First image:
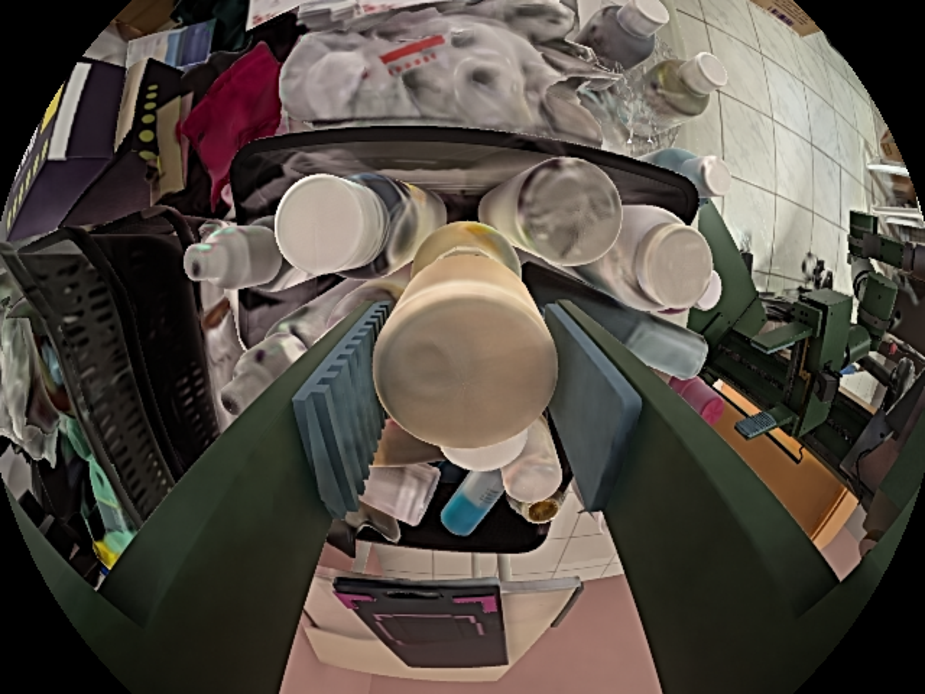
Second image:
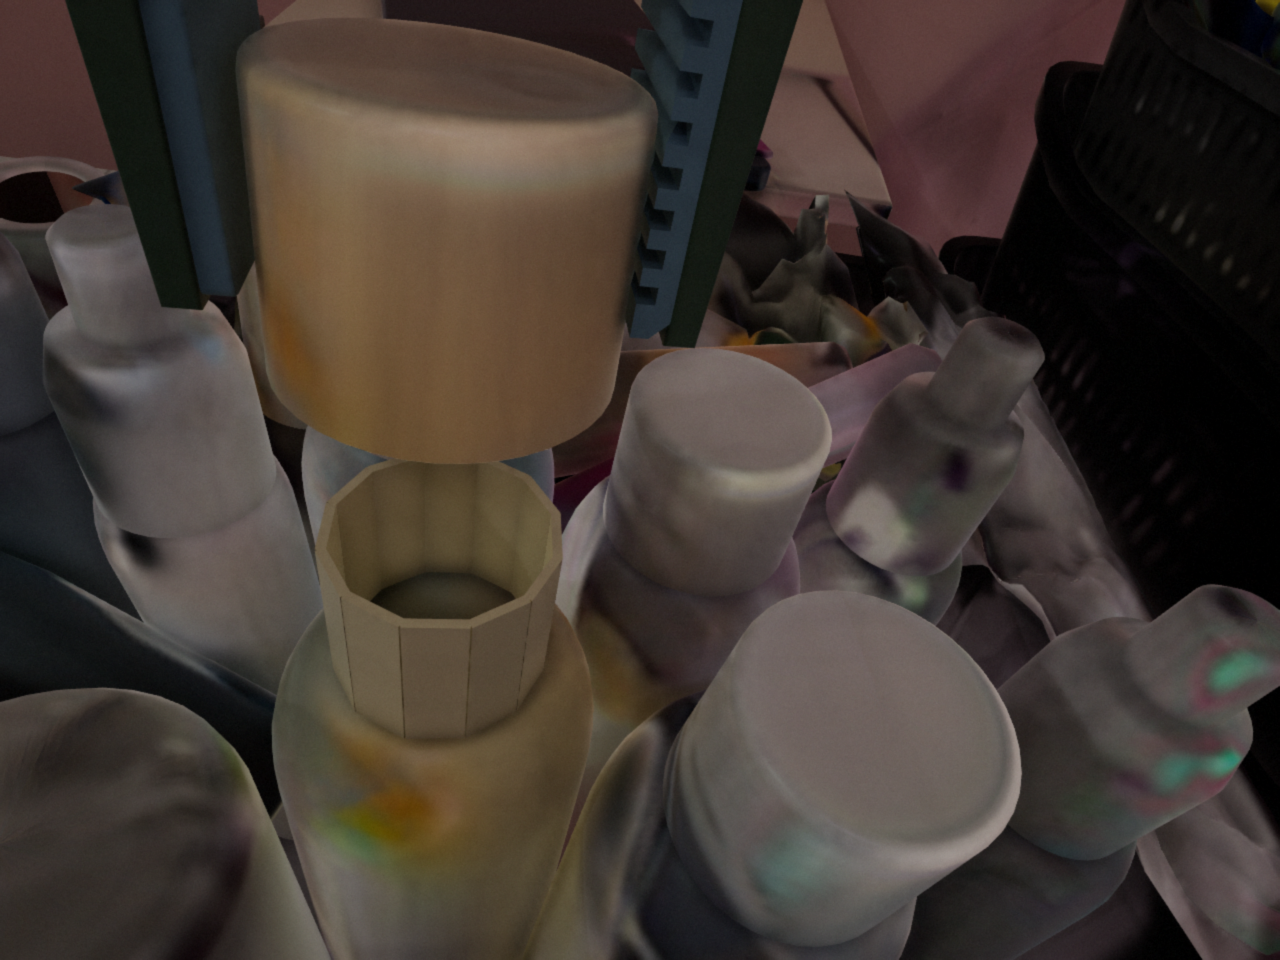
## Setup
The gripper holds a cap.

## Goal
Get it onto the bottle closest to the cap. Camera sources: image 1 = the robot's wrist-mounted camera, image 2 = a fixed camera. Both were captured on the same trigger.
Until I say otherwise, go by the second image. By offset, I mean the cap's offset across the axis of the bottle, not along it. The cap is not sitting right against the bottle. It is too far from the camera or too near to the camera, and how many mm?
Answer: Too far from the camera, by 2.1 mm.
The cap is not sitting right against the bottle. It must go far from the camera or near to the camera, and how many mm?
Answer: Near to the camera, by 2.1 mm.
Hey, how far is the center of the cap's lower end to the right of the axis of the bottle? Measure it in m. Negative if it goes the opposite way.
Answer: 0.0002
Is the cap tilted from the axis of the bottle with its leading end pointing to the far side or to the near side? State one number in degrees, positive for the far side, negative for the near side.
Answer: -5
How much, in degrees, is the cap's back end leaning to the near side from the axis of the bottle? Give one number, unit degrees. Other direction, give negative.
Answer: -5
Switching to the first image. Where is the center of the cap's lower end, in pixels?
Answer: (466, 322)
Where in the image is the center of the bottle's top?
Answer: (466, 296)
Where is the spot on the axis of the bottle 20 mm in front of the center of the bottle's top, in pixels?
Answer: (466, 309)
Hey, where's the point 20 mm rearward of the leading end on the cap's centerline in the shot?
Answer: (467, 354)
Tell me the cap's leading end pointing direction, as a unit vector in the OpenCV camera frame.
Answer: [0.00, -0.43, 0.90]
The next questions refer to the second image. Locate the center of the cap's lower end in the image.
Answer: (449, 363)
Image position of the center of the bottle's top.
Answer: (444, 530)
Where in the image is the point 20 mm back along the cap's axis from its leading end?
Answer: (452, 196)
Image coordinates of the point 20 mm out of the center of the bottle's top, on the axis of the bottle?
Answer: (446, 421)
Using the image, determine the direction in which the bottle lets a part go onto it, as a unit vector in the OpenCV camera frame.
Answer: [-0.18, 0.71, 0.68]
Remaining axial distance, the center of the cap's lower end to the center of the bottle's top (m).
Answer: 0.0272 m
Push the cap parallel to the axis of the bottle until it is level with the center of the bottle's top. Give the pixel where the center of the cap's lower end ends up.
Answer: (446, 518)
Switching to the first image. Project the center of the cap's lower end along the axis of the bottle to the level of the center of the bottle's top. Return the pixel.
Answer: (466, 301)
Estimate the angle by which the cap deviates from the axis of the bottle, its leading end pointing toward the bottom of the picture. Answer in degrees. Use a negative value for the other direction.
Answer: -5
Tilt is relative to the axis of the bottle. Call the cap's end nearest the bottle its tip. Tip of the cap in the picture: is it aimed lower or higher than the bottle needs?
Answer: higher
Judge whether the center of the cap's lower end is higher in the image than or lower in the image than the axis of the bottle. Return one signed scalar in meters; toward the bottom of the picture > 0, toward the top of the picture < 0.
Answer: 0.0021
